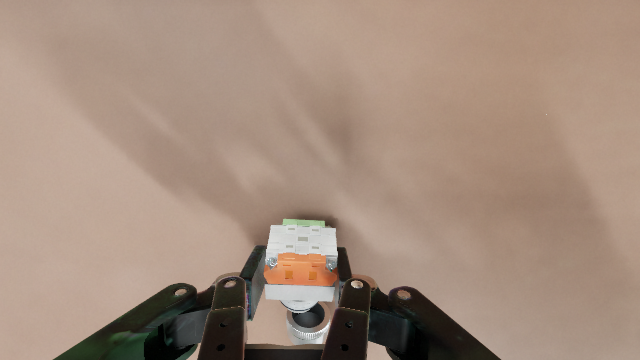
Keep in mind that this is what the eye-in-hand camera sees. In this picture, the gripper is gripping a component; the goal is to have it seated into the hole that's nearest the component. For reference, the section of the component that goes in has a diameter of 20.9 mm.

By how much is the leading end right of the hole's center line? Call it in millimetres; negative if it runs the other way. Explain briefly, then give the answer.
Leading end at (299, 297), hole at (308, 313)
Gap along the axis ≈ 11.2 mm
Pushed straight in, it lands at (298, 310)
Its miss has a component of 10.0 px left
Scale that way ≈ 1.54 px/mm
Offset = 10.0 / 1.54 = 6.5 mm
Answer: -6.5

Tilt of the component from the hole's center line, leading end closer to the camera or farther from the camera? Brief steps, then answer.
If it were straight, the component would be seen about 45° from end-on
It's seen about 30° from end-on
Its rear end leans 45 - 30 = 15° closer to the camera, so its leading end points farther from the camera
Answer: farther

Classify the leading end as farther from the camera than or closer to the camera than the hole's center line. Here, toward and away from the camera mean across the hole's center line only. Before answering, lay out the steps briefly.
Leading end at (299, 297), hole at (308, 313)
Gap along the axis ≈ 11.2 mm
Pushed straight in, it lands at (298, 310)
Its miss has a component of 2.7 px farther from the camera
Scale that way ≈ 1.28 px/mm
Offset = 2.7 / 1.28 = 2.1 mm
Answer: farther
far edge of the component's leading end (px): (300, 282)
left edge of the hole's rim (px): (291, 312)
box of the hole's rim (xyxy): [291, 300, 324, 327]
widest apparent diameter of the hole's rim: 33 px
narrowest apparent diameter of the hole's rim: 27 px
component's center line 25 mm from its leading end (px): (300, 273)
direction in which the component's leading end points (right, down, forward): [-0.08, 0.81, 0.59]
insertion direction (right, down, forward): [-0.06, 0.93, 0.36]
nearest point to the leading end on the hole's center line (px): (309, 300)
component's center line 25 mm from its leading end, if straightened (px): (300, 265)
